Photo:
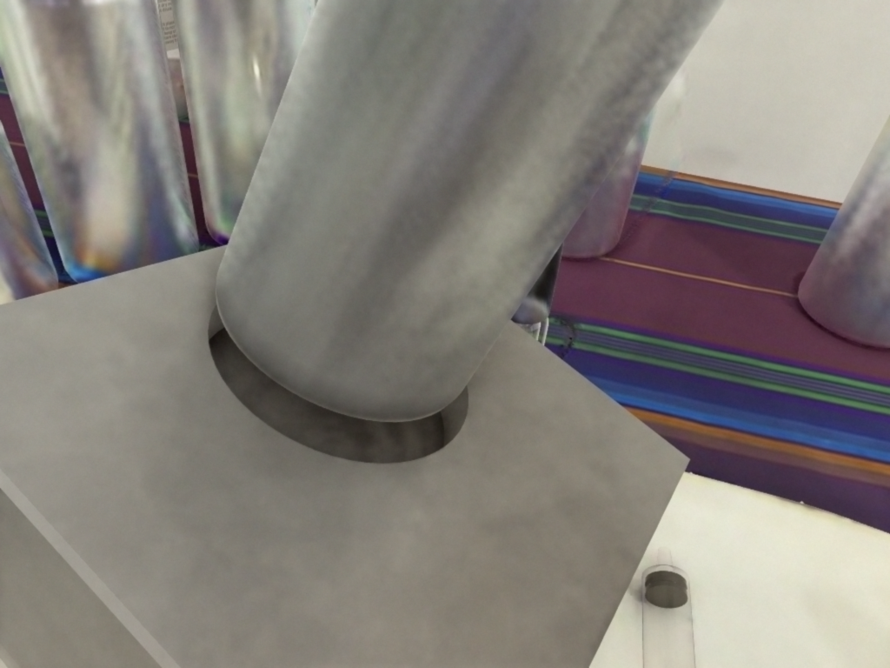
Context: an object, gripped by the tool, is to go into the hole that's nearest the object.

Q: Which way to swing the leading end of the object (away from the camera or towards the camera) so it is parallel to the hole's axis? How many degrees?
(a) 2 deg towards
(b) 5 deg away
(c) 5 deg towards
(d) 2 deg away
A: d

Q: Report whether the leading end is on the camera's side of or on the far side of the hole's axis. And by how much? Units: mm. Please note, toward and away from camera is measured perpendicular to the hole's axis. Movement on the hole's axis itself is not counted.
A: Far side, 3.7 mm

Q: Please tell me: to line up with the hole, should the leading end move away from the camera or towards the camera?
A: Towards

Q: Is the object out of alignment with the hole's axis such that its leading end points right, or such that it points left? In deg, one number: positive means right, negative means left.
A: -2

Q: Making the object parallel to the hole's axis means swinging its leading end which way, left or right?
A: Right

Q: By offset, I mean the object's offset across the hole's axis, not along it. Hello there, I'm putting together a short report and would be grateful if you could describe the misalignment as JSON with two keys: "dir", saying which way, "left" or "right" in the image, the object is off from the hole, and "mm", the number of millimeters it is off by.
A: {"dir": "left", "mm": 2.6}

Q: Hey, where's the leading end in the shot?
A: (345,326)

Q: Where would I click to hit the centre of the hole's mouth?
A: (347,355)

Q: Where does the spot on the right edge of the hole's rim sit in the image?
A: (467,410)

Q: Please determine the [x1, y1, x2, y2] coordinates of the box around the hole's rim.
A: [207, 271, 468, 462]

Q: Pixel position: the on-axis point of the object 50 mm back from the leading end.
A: (461,101)

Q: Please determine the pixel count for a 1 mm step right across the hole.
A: 5.1

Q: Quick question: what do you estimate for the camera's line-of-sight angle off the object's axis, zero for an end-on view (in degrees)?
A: 56 deg

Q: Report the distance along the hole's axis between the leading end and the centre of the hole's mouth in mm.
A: 3.6 mm

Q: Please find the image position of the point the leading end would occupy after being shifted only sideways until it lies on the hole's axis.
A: (353,342)

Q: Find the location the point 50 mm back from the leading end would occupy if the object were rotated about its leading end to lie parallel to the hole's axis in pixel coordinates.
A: (451,98)

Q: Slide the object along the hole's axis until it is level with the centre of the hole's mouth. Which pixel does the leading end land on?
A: (339,340)
